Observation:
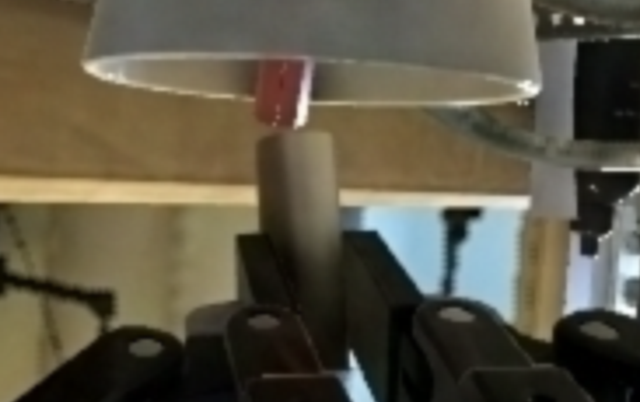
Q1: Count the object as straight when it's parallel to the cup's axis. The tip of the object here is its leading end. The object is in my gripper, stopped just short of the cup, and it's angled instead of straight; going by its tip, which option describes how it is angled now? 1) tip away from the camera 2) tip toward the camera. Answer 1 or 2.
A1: 1
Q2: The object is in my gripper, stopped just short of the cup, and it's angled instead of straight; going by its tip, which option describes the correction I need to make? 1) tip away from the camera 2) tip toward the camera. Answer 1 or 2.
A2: 2
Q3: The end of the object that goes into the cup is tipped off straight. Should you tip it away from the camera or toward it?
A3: toward
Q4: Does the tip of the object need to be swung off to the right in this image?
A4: Yes.
